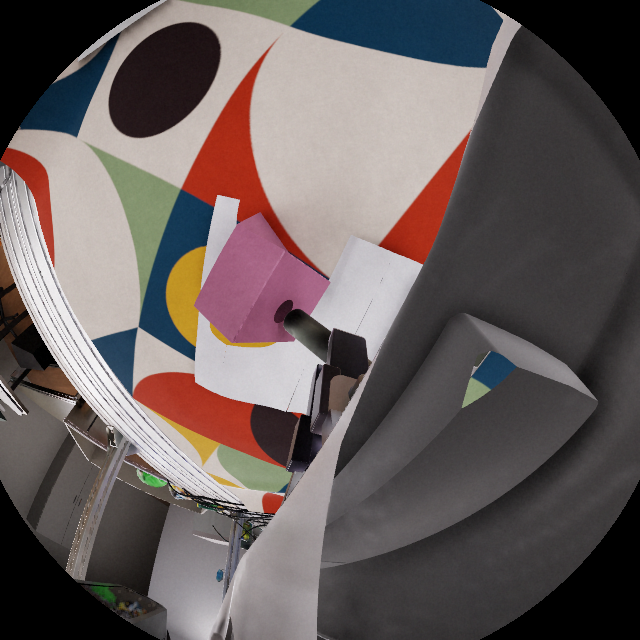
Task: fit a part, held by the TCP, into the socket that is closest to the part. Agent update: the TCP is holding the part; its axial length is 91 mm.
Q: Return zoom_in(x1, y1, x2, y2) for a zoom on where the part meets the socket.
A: zoom_in(240, 270, 340, 370)
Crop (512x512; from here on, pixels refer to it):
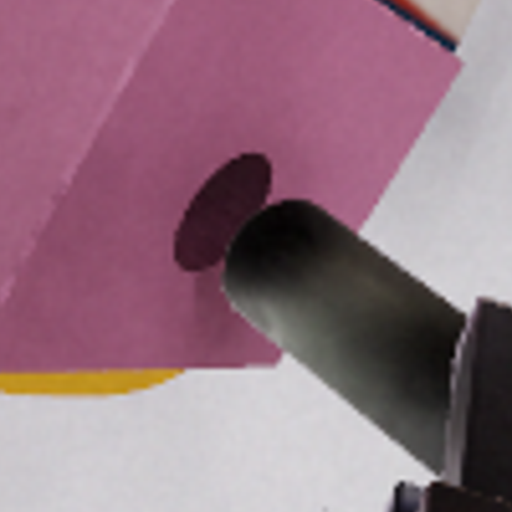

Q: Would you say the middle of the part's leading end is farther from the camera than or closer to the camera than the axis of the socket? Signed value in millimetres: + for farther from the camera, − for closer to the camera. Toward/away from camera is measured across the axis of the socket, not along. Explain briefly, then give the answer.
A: Leading end at (253, 239), socket at (224, 213)
Gap along the axis ≈ 4.2 mm
Pushed straight in, it lands at (227, 220)
Its miss has a component of 6.7 px farther from the camera
Scale that way ≈ 3.77 px/mm
Offset = 6.7 / 3.77 = 1.8 mm
=> +1.8

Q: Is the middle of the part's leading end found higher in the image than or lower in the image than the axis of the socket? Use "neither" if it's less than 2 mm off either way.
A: neither

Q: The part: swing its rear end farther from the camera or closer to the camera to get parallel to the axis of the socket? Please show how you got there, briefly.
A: If it were straight, the part would be seen about 65° from end-on
It's seen about 56° from end-on
Its rear end leans 65 - 56 = 9° closer to the camera, so its leading end points farther from the camera
=> Farther
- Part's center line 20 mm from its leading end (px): (373, 333)
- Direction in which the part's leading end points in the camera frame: [-0.71, -0.52, 0.47]
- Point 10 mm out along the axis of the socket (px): (287, 259)
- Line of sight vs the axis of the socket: 63°
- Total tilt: 9°
